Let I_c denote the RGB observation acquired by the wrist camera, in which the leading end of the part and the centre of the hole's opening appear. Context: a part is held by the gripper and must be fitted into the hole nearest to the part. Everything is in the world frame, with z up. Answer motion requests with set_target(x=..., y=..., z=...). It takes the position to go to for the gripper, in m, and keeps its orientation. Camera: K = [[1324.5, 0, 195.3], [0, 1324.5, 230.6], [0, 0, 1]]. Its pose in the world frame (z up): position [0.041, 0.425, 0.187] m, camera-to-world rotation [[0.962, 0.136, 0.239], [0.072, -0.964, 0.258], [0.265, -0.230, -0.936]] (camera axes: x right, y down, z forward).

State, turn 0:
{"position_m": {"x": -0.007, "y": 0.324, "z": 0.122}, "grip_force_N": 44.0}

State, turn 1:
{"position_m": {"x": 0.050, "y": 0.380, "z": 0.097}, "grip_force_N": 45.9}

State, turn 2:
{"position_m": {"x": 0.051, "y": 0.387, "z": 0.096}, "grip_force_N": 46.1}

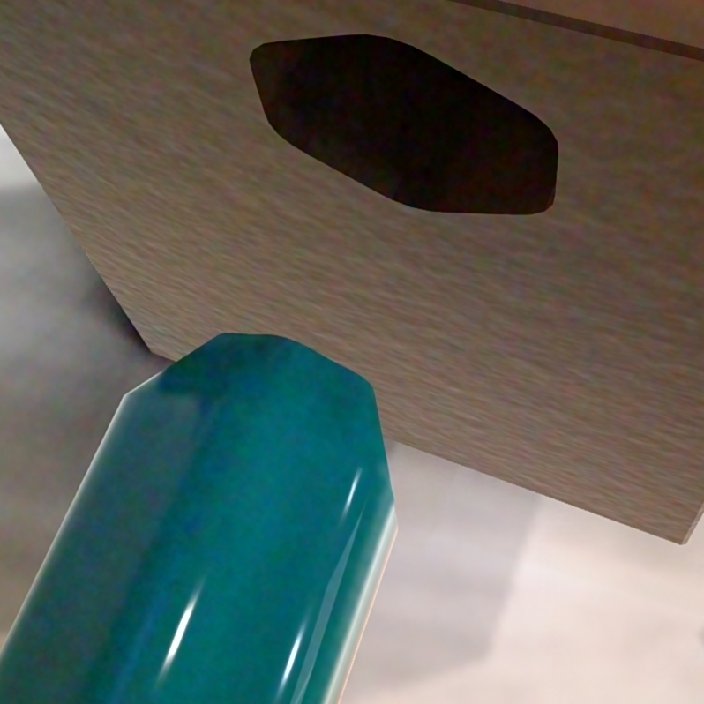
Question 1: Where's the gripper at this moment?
{"x": 0.051, "y": 0.387, "z": 0.096}
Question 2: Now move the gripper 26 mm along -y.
set_target(x=0.051, y=0.361, z=0.096)
